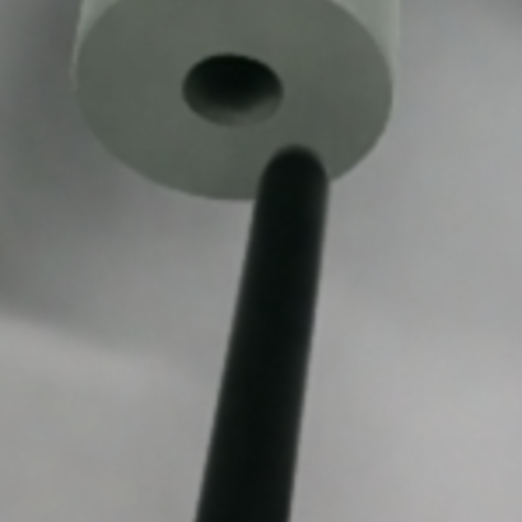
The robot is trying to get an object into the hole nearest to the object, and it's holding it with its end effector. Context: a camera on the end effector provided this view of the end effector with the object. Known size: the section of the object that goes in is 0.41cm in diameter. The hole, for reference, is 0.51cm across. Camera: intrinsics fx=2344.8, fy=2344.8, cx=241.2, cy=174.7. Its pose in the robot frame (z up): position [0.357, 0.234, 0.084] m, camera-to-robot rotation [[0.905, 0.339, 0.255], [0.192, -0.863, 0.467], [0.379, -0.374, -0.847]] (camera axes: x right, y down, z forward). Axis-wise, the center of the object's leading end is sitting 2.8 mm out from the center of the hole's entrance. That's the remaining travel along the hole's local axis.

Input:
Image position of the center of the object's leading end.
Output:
(298, 160)

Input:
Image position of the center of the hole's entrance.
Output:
(232, 91)

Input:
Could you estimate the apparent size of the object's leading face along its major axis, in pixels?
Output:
69 px

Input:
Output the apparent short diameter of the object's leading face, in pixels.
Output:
49 px

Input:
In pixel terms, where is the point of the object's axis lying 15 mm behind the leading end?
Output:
(264, 381)

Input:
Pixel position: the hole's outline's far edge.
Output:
(230, 127)

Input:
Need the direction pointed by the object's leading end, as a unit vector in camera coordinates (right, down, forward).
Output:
[0.13, -0.69, 0.71]

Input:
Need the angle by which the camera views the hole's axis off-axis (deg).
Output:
44 degrees

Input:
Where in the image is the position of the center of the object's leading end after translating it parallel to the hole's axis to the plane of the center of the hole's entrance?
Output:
(301, 122)

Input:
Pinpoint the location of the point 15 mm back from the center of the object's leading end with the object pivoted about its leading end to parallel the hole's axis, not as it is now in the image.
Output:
(281, 389)

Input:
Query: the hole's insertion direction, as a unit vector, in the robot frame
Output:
[0.00, 0.96, -0.29]

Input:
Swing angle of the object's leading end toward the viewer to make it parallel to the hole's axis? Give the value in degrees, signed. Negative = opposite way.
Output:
2

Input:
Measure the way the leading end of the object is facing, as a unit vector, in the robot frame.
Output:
[0.06, 0.95, -0.30]

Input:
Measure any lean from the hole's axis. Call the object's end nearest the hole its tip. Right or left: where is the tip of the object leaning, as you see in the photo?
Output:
right

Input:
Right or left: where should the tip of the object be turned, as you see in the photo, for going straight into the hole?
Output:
left

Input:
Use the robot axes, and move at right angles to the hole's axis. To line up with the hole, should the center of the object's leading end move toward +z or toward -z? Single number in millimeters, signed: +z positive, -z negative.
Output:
0.3

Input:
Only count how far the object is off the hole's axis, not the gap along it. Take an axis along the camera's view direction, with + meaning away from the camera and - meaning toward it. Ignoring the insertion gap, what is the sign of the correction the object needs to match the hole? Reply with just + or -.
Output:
-

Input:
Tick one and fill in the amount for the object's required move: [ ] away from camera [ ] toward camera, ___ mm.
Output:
Toward camera, 1.7 mm

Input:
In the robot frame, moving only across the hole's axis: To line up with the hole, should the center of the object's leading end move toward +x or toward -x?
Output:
-x

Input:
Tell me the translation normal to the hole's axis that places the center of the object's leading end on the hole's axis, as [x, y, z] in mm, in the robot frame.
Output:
[-4.1, 0.1, 0.3]
